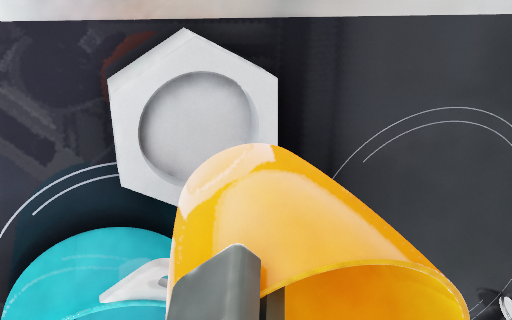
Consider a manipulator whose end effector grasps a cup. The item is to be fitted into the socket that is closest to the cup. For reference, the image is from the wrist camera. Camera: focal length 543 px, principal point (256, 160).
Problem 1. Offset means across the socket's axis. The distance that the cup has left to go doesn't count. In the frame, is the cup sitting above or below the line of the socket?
Below

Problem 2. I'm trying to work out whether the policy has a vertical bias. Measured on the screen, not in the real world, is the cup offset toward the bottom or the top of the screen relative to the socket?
Bottom

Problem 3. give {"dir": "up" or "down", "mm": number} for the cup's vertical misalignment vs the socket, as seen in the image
{"dir": "down", "mm": 7}

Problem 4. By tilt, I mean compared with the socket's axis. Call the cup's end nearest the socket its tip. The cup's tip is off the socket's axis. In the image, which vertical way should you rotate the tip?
Down

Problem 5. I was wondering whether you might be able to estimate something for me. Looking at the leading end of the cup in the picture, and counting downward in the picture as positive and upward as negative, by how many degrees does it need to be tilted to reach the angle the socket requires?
+10°

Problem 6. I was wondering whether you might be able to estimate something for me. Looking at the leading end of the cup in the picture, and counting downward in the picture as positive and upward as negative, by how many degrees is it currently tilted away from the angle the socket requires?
-10°

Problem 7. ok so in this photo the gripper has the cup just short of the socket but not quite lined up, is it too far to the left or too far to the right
too far to the right
